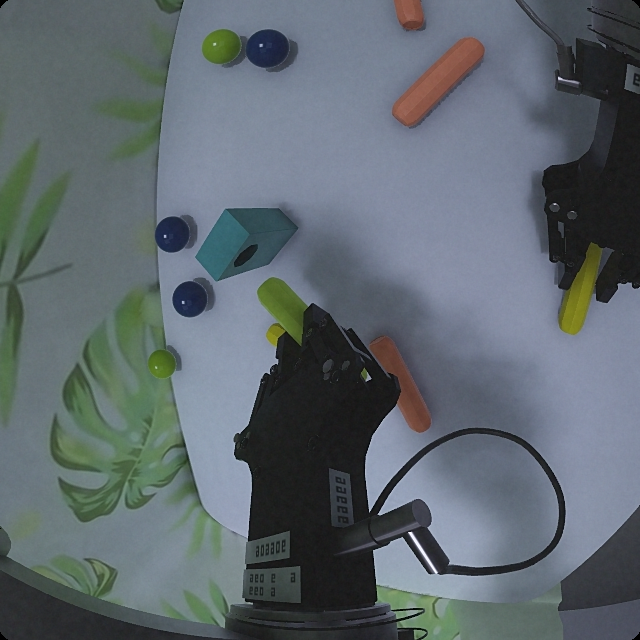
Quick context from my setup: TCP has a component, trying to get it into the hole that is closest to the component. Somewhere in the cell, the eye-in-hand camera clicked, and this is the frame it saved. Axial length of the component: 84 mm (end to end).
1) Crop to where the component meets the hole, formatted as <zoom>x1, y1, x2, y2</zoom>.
<zoom>200, 200, 340, 340</zoom>
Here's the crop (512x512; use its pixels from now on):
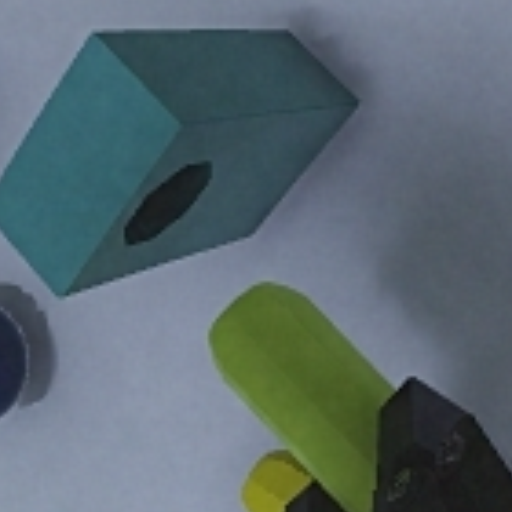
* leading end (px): (237, 309)
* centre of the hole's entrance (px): (168, 203)
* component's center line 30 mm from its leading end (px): (359, 438)
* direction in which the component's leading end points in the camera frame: [-0.69, -0.72, 0.02]
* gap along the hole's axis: 23 mm
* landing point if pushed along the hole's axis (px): (149, 214)
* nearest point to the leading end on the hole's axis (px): (255, 297)
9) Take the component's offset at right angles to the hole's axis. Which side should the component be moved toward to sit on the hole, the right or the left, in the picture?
right
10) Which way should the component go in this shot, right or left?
It should go right.
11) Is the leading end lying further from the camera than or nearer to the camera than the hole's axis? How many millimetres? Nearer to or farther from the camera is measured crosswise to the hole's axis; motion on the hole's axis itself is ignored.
nearer, 3 mm
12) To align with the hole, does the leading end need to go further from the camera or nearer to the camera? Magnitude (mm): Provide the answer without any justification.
further, 3 mm
